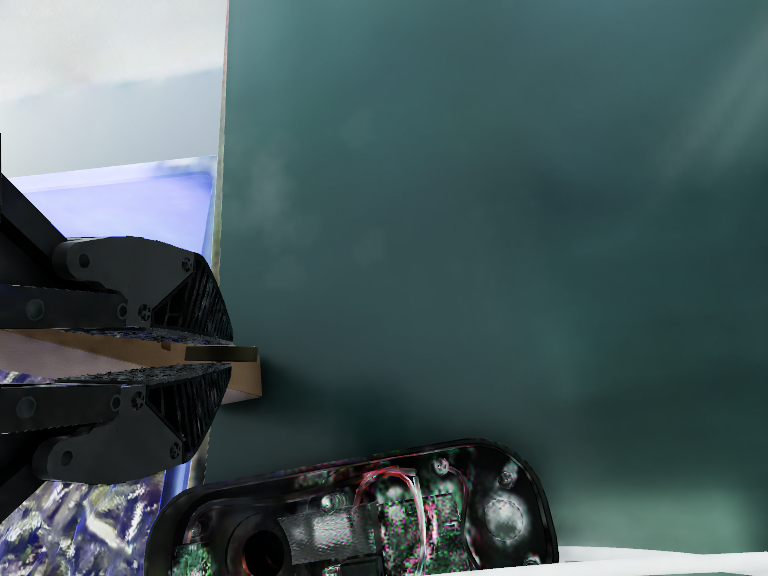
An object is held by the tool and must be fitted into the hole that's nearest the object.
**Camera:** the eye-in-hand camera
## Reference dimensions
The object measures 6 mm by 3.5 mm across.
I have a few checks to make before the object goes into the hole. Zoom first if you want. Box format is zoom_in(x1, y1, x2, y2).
zoom_in(90, 280, 260, 450)
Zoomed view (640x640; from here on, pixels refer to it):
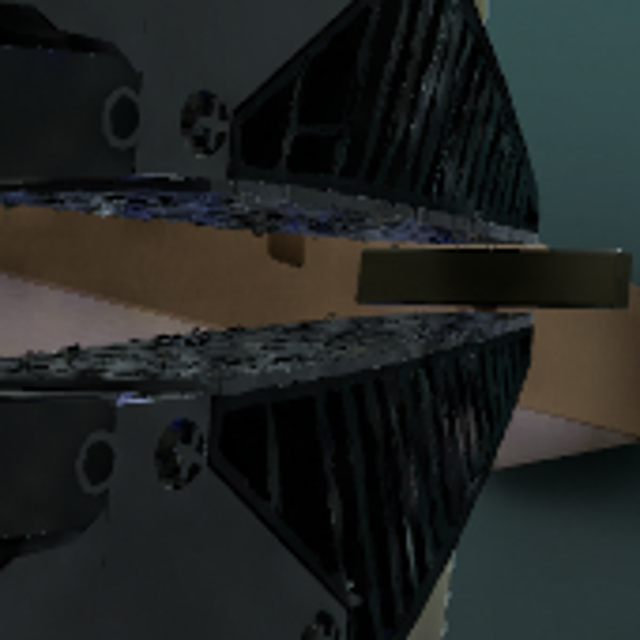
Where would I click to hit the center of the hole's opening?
(286, 225)
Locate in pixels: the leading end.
(365, 276)
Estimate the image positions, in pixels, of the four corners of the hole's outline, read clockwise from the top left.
(268, 180), (304, 193), (303, 269), (268, 257)
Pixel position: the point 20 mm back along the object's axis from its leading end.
(536, 278)
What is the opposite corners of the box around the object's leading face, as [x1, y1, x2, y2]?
[352, 246, 377, 305]
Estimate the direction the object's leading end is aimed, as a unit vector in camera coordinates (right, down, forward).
[-0.98, 0.01, 0.19]
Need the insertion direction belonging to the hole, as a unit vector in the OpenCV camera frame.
[-0.97, 0.21, 0.14]
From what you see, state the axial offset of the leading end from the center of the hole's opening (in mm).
14
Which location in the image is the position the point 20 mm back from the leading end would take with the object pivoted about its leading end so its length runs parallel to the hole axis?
(536, 240)
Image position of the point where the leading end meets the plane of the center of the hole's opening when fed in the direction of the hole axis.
(249, 300)
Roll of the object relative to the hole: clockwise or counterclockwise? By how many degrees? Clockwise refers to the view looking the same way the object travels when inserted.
Hard to tell from this view: somewhere between 0° and 29° counterclockwise. A closer look or another angle would help.
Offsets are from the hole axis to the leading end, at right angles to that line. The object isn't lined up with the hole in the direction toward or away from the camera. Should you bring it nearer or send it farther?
Farther
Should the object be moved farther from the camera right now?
Yes
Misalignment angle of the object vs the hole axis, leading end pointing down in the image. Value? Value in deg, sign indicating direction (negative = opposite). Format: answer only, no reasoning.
-11
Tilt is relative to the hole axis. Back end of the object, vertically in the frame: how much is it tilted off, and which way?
11°, down
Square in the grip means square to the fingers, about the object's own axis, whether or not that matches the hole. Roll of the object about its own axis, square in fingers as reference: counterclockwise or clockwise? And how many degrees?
Unclear from this view: probably between 28° clockwise and 0°. I'd look again from closer, or from another side.
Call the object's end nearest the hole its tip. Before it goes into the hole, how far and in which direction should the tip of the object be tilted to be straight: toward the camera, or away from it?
3° toward the camera
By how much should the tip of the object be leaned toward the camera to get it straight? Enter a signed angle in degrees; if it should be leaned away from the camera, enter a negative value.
3°
